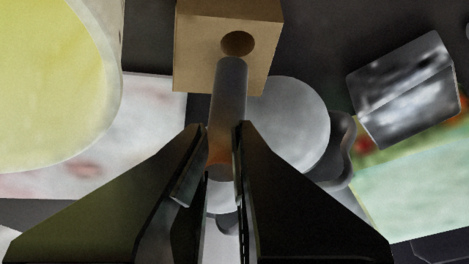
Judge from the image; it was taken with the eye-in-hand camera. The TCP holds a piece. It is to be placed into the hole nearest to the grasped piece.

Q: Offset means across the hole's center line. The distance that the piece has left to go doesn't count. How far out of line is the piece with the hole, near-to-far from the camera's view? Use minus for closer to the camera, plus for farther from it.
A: +2.7 mm
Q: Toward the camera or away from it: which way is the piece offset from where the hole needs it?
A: Away
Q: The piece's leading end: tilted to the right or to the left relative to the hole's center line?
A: right
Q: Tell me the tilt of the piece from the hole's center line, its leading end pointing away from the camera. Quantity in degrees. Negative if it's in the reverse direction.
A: +1
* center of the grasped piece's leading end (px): (232, 67)
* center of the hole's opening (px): (237, 44)
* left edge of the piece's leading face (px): (215, 67)
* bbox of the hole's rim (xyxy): [219, 30, 255, 57]
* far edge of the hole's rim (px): (238, 57)
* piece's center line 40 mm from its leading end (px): (223, 152)
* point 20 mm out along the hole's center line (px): (241, 81)
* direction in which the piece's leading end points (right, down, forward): [0.07, -0.80, 0.60]
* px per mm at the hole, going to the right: 2.5
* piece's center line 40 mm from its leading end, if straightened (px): (239, 153)
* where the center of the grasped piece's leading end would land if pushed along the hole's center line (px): (230, 50)
